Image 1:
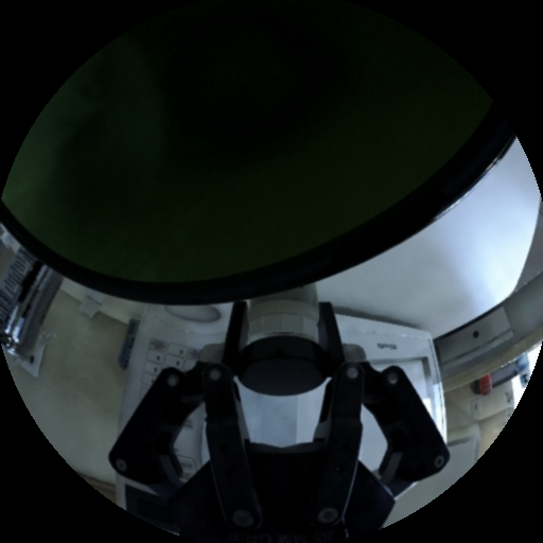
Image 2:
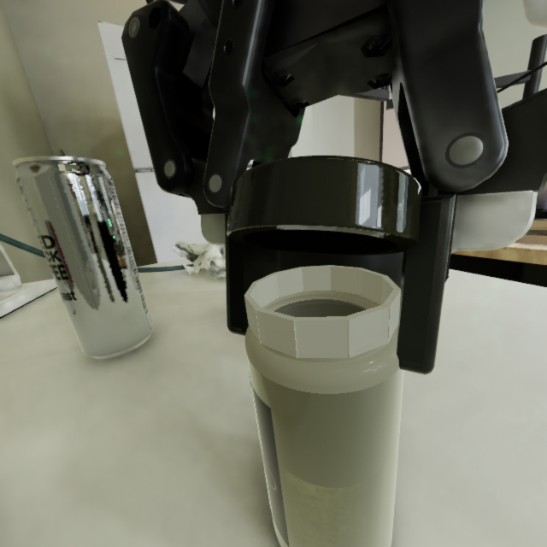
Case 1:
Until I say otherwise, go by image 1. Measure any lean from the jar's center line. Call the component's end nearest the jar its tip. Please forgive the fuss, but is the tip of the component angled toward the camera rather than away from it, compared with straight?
No

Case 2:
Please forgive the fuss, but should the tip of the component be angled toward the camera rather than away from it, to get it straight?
Yes

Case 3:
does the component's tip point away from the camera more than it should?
yes

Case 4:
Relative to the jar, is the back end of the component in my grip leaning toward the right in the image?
Yes
